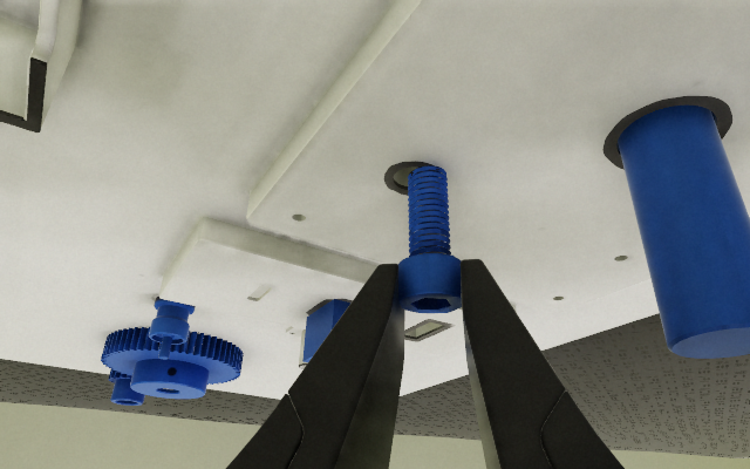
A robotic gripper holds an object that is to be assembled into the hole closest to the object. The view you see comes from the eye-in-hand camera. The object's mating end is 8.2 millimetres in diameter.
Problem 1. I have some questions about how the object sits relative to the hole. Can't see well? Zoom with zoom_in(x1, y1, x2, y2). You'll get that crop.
zoom_in(320, 110, 540, 330)
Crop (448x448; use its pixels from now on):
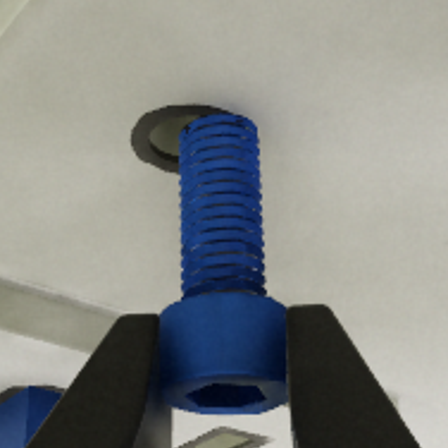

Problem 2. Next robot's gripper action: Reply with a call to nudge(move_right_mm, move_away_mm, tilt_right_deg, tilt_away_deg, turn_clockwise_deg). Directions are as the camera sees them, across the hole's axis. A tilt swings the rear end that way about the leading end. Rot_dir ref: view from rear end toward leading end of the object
nudge(-3.0, 2.0, 0, -4, 0)
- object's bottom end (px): (218, 134)
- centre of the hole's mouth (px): (189, 140)
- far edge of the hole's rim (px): (190, 164)
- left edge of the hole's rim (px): (148, 141)
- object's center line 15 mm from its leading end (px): (222, 266)
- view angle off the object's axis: 59°
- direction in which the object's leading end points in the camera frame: [0.01, -0.91, 0.42]

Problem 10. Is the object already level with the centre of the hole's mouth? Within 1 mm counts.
yes
